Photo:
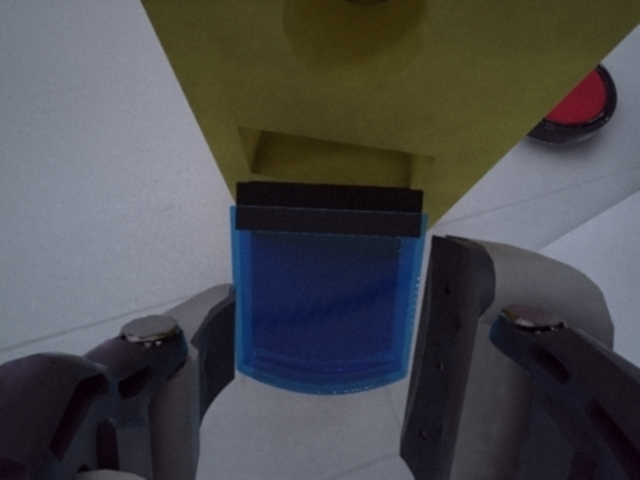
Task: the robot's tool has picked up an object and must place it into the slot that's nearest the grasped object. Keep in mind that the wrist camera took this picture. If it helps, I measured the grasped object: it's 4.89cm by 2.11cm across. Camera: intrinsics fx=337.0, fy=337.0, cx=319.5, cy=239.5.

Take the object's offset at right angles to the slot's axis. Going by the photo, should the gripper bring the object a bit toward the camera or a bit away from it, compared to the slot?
A bit away from the camera, 3.2 mm.
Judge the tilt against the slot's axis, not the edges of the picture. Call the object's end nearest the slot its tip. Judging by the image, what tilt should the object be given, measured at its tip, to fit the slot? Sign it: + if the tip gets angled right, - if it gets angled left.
6°
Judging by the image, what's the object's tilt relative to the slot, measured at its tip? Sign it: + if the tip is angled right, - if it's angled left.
-6°
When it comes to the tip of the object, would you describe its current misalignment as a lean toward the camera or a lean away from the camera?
Toward
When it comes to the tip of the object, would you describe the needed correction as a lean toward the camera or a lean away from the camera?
Away
